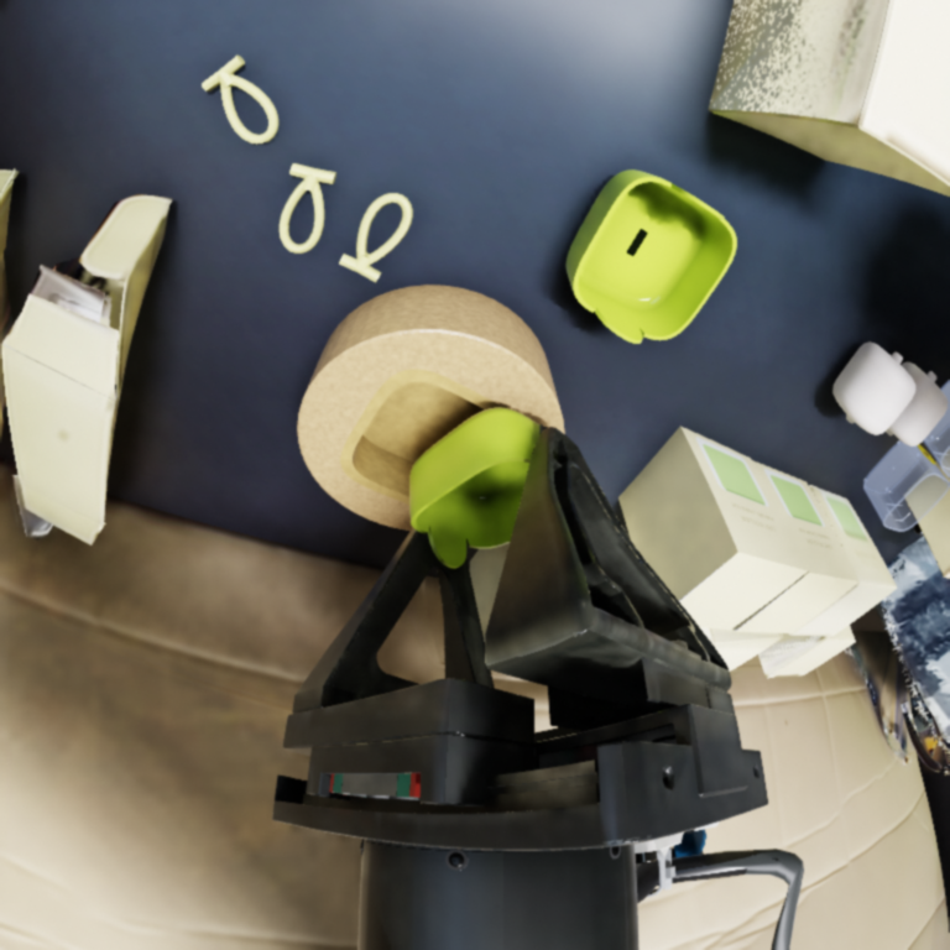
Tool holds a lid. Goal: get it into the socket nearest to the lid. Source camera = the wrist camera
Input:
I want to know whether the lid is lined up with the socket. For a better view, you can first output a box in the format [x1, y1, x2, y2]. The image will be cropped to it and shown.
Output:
[250, 220, 720, 690]
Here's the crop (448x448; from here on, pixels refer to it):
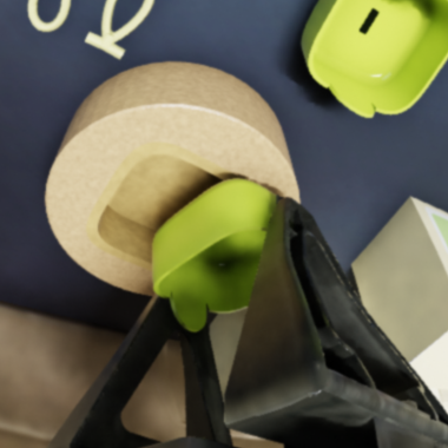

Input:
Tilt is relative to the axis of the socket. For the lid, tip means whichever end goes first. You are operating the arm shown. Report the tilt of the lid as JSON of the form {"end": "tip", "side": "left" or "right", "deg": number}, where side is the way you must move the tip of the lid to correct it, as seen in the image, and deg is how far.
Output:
{"end": "tip", "side": "right", "deg": 7}

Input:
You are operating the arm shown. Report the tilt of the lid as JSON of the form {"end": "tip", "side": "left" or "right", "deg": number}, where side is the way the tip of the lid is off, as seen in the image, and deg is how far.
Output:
{"end": "tip", "side": "left", "deg": 7}

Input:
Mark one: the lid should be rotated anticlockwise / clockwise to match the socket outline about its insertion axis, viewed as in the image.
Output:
anticlockwise

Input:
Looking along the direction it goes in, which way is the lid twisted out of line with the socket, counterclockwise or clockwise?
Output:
It's twisted 11° clockwise out of line.

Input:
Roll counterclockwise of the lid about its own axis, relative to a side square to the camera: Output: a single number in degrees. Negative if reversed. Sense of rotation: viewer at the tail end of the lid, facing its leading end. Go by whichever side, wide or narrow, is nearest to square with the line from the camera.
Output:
+36

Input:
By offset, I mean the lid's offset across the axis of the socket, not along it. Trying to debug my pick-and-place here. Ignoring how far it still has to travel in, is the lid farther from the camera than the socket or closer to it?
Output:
Closer

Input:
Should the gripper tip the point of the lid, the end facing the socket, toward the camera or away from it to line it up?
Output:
Away from it

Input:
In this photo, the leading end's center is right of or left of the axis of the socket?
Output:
Right

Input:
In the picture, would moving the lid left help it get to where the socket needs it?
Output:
Yes

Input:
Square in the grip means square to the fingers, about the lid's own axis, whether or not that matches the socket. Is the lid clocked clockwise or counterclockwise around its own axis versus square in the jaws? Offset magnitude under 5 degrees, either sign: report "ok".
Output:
ok

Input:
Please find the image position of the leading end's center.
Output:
(225, 221)

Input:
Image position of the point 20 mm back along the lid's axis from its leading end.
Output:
(236, 272)

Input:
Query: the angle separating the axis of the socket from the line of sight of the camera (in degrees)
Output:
43

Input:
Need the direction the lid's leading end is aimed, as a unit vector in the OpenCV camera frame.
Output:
[-0.15, -0.82, 0.55]

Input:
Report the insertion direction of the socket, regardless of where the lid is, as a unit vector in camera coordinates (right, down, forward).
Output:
[-0.03, -0.71, 0.70]

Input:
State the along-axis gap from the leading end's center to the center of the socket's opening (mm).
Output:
4

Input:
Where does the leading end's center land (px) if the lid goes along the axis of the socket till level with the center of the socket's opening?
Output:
(225, 214)

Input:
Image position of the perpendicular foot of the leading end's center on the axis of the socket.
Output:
(171, 227)
